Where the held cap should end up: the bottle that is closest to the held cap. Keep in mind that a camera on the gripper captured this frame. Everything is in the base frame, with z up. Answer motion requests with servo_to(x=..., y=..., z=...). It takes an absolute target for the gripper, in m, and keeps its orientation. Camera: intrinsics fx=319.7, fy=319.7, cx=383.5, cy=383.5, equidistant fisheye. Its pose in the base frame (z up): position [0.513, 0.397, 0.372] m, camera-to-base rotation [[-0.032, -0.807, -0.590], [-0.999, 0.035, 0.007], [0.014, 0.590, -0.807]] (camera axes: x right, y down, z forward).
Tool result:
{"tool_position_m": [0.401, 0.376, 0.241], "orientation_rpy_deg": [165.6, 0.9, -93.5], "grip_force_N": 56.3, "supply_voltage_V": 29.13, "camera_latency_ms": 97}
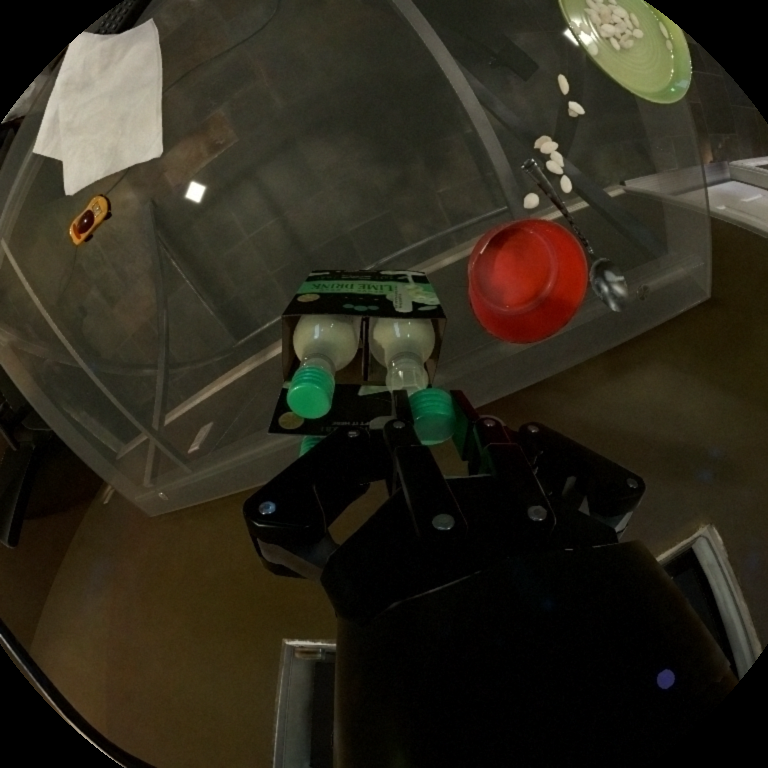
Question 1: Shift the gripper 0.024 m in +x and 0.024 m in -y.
servo_to(x=0.425, y=0.352, z=0.241)
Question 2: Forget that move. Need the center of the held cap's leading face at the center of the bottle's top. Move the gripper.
servo_to(x=0.399, y=0.385, z=0.233)
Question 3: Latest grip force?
56.3 N
